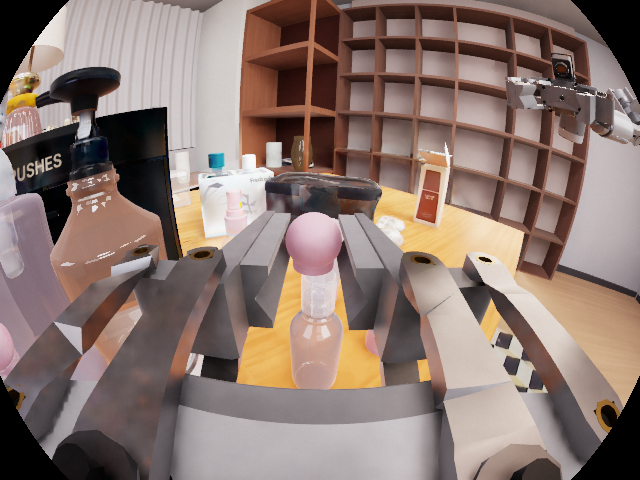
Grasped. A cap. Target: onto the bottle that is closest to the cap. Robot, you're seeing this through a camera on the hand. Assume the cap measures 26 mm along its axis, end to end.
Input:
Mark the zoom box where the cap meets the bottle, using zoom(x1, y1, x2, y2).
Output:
zoom(260, 180, 390, 310)
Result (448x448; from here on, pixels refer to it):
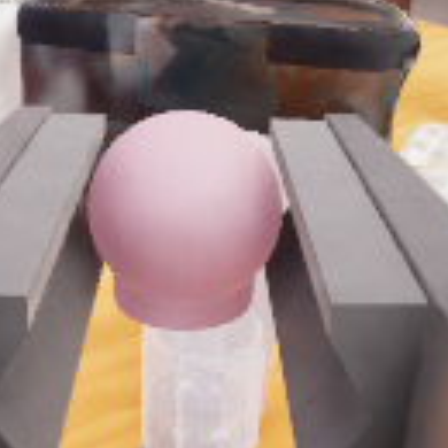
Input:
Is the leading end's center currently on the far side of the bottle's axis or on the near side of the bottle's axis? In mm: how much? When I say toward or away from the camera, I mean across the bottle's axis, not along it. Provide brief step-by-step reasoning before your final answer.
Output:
Leading end at [183, 295], bottle at [203, 326]
Gap along the axis ≈ 6.2 mm
Pushed straight on, it lands at [181, 332]
Its miss has a component of 6.4 px to the near side
Scale that way ≈ 3.84 px/mm
Offset = 6.4 / 3.84 = 1.7 mm
Answer: 1.7 mm to the near side
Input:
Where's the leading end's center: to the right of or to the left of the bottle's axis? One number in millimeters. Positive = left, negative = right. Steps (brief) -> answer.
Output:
Leading end at [183, 295], bottle at [203, 326]
Gap along the axis ≈ 6.2 mm
Pushed straight on, it lands at [181, 332]
Its miss has a component of 21.9 px left
Scale that way ≈ 7.04 px/mm
Offset = 21.9 / 7.04 = 3.1 mm
Answer: +3.1
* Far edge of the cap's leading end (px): [185, 263]
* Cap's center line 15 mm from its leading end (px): [185, 194]
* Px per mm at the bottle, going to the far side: 3.8
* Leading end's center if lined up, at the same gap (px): [205, 290]
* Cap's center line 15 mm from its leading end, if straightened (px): [186, 195]
